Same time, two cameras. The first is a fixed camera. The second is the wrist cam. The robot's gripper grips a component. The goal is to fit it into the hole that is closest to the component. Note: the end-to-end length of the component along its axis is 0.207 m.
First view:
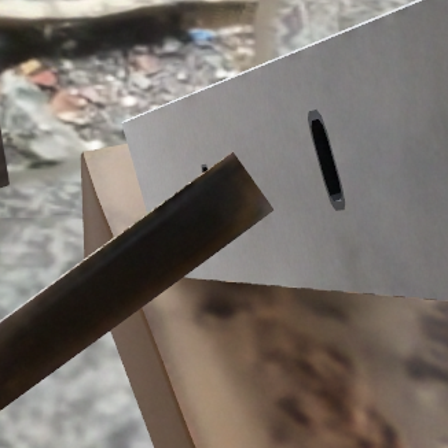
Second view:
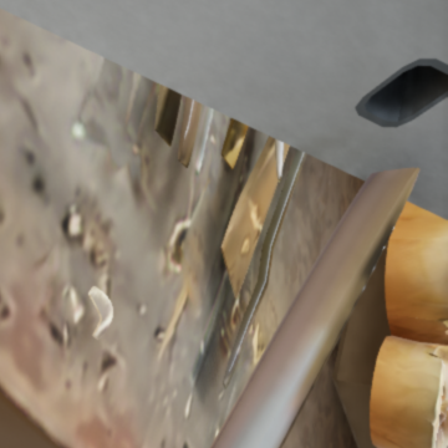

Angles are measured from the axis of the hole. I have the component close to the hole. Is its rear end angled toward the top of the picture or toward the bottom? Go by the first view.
Bottom
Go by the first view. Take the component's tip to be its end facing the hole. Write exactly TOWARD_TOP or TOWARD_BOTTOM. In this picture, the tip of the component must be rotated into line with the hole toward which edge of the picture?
TOWARD_BOTTOM
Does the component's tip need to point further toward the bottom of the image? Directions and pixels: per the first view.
Yes
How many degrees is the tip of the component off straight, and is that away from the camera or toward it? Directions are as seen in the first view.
8.6°, toward the camera
